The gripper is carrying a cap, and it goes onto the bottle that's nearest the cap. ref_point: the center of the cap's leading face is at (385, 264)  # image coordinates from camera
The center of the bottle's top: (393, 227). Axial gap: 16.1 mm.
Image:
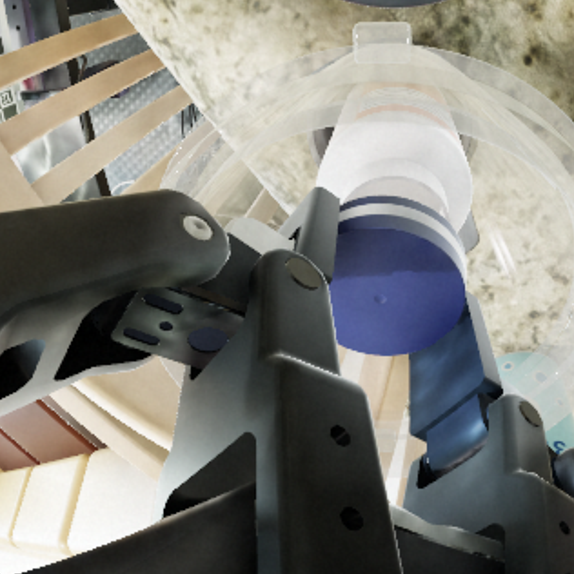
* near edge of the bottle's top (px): (395, 175)
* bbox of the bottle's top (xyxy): [336, 175, 450, 274]
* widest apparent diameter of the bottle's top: 114 px
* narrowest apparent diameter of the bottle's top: 98 px
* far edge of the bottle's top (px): (390, 274)
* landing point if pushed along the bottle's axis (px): (387, 232)
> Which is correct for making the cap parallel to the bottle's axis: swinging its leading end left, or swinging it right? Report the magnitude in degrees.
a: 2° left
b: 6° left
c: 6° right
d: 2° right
a
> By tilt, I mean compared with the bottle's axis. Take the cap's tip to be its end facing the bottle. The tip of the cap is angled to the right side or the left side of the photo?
It is angled to the right side.
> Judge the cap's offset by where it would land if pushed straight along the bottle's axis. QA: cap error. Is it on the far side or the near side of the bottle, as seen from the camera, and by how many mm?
Far side, 1 mm
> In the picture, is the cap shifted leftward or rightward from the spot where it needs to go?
It's shifted leftward.
